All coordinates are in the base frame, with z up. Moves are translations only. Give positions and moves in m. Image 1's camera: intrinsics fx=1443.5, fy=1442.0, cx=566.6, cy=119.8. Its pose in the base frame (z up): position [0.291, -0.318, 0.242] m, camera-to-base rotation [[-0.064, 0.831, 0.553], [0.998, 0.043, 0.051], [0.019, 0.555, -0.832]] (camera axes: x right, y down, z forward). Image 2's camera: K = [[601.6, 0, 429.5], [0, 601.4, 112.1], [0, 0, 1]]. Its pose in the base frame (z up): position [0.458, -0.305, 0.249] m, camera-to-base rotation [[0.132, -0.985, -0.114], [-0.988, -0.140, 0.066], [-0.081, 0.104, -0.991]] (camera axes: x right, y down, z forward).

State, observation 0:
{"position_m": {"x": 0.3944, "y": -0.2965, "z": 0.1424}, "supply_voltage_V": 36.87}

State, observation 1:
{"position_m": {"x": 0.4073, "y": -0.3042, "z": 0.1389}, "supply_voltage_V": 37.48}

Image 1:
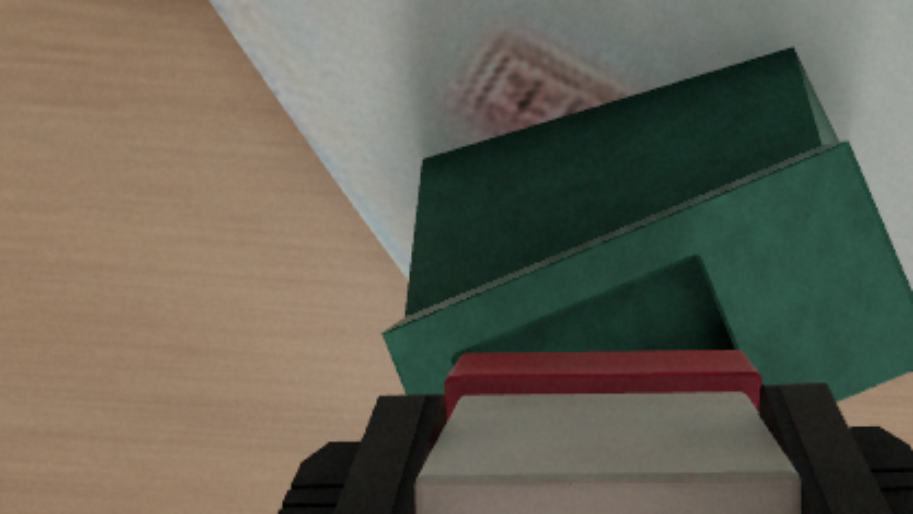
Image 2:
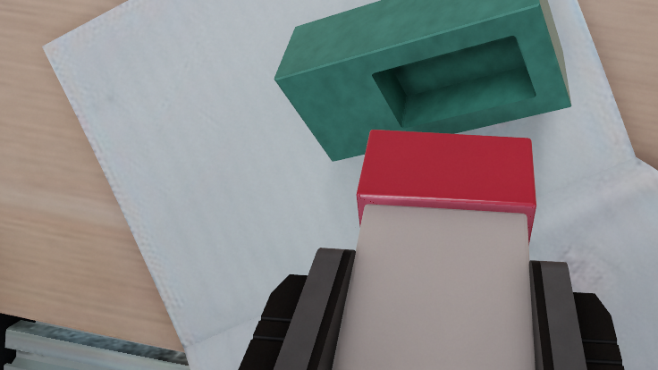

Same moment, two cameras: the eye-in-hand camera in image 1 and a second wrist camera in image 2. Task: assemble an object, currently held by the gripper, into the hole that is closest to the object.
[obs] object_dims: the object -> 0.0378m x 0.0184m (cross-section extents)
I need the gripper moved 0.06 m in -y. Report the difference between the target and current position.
{"x": 0.0000, "y": -0.0600, "z": 0.0000}
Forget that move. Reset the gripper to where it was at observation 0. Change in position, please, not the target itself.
{"x": -0.0129, "y": 0.0077, "z": 0.0035}
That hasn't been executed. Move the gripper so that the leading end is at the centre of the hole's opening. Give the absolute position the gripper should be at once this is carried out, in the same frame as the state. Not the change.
{"x": 0.4237, "y": -0.3021, "z": 0.1124}
